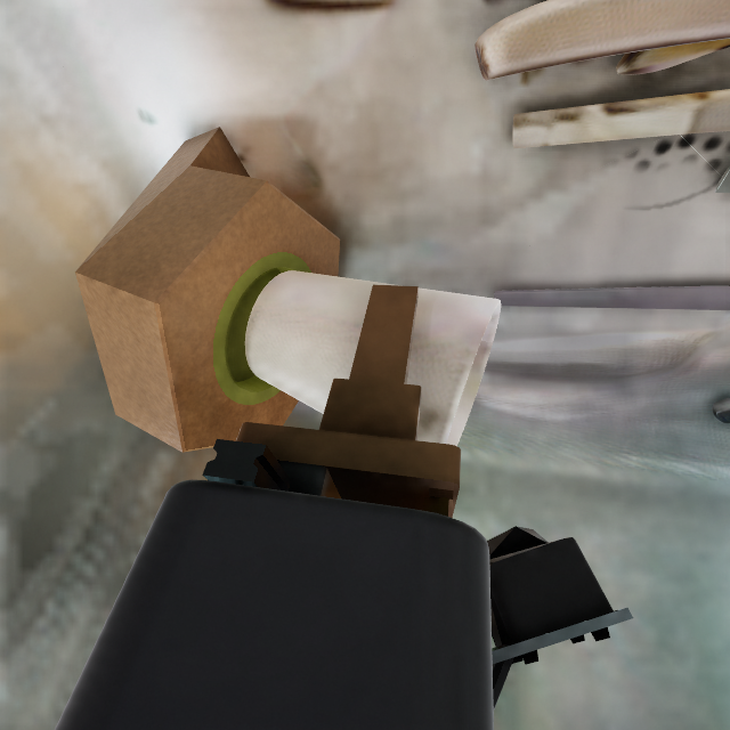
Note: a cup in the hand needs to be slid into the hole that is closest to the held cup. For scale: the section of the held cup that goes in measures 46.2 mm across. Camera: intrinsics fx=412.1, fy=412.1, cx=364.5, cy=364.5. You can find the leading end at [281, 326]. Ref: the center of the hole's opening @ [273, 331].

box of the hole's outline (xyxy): [225, 267, 310, 392]
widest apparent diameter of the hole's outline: 130 px
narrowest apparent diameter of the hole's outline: 78 px
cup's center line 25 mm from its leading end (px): [337, 344]
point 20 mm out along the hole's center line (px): [315, 346]
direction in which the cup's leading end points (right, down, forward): [-0.89, -0.31, 0.33]
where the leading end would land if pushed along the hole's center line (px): [275, 323]
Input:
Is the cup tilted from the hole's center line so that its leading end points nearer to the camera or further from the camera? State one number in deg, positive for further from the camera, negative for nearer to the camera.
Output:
-3
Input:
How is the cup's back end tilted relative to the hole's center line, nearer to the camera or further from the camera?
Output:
further
